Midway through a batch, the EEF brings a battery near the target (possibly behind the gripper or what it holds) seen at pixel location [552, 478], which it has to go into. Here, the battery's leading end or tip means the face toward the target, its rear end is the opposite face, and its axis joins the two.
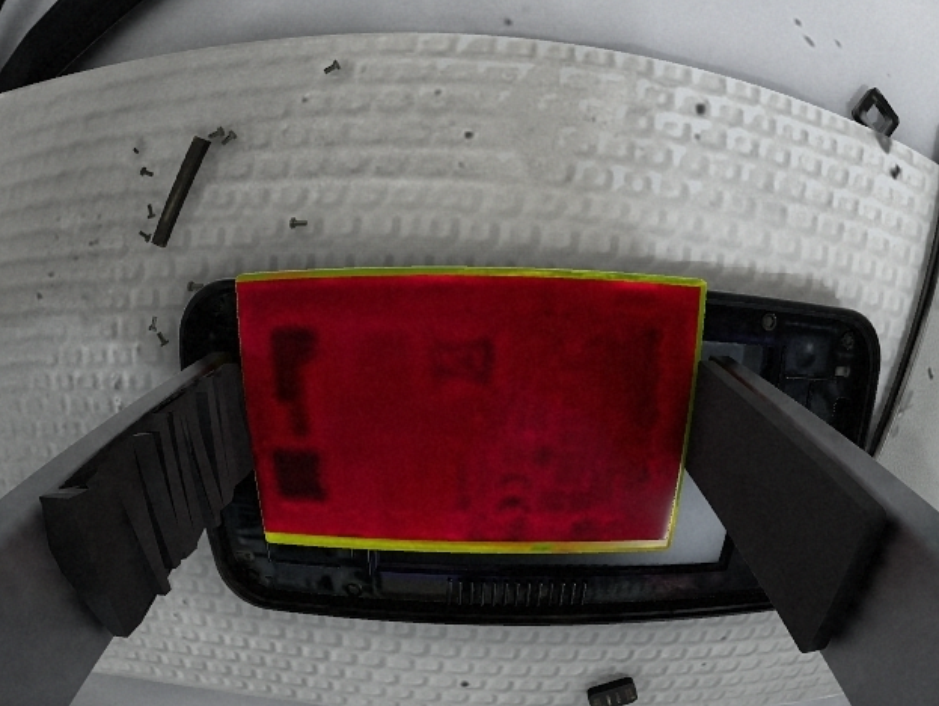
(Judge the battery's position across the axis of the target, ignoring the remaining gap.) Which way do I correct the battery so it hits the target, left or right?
right
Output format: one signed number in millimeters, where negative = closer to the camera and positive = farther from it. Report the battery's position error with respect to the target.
-14.8
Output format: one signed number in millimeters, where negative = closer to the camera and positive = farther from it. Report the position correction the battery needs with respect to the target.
14.8
